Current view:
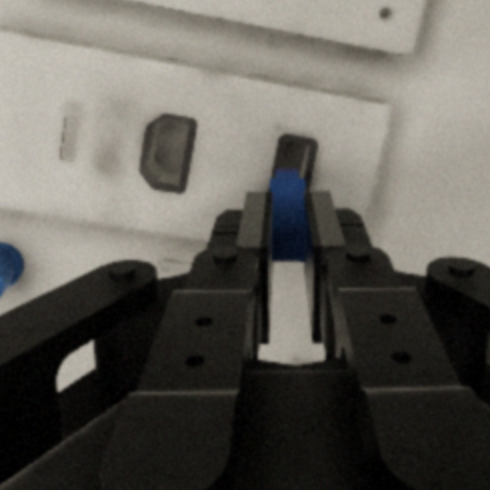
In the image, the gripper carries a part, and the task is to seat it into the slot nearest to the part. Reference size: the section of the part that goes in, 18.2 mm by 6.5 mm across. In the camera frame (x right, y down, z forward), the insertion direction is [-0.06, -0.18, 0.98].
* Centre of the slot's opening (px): (291, 174)

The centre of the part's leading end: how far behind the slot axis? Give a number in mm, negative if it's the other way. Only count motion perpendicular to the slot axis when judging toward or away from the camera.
5.3

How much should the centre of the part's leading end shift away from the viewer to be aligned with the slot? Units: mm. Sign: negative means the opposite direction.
-5.3
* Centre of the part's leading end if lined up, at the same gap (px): (292, 178)

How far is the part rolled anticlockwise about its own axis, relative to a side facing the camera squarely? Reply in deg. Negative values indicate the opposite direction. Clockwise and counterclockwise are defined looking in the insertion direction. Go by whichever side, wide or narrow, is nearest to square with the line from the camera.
-2
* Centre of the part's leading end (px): (286, 197)
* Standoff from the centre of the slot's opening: 3.7 mm

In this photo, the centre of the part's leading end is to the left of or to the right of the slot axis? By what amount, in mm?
Left, 2.4 mm

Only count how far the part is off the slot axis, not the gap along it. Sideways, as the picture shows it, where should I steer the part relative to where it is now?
Further right
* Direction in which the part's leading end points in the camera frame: [-0.03, -0.31, 0.95]

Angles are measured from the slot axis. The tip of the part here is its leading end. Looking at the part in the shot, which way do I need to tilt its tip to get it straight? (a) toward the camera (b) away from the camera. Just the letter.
b

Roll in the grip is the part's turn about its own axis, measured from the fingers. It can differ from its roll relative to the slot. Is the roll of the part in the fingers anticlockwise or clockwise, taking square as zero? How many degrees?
0 deg
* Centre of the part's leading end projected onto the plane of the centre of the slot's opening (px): (286, 193)
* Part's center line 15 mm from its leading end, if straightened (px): (289, 215)

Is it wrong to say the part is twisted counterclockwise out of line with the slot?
No
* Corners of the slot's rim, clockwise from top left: (285, 141), (310, 145), (297, 207), (273, 203)
